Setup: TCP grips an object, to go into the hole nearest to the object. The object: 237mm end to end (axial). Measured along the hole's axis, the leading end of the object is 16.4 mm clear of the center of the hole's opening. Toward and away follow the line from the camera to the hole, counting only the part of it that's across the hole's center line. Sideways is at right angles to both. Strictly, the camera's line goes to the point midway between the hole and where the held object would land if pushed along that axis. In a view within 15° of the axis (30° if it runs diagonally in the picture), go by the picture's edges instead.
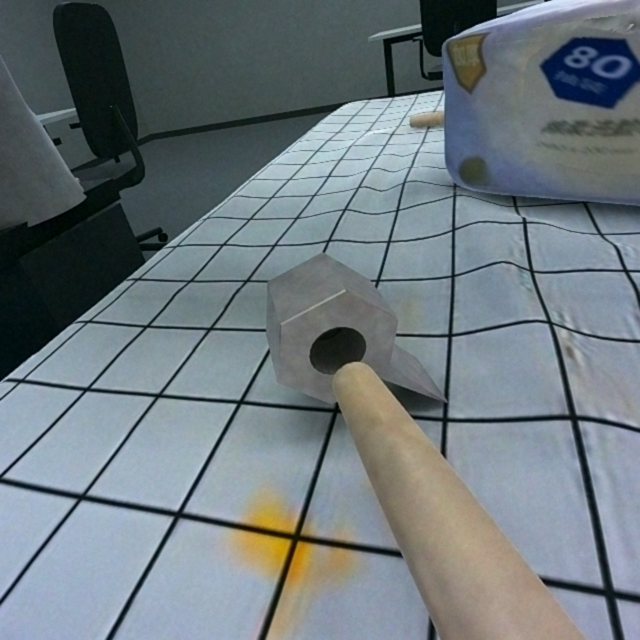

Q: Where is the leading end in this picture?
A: (353, 380)

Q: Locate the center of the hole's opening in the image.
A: (338, 352)

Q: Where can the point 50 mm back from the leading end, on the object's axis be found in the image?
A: (428, 512)

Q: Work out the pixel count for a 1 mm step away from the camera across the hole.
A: 2.7

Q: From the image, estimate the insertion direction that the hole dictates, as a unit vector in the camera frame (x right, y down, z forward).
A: [-0.22, -0.50, 0.84]

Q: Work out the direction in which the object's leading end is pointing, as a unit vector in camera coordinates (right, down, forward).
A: [-0.17, -0.29, 0.94]

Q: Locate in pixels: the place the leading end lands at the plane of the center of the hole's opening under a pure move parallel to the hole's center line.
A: (337, 346)

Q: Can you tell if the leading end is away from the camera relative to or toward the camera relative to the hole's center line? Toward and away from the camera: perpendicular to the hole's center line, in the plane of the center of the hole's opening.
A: toward

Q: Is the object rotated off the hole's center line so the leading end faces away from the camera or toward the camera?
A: away

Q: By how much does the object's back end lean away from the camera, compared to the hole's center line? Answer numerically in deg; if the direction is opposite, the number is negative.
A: -13
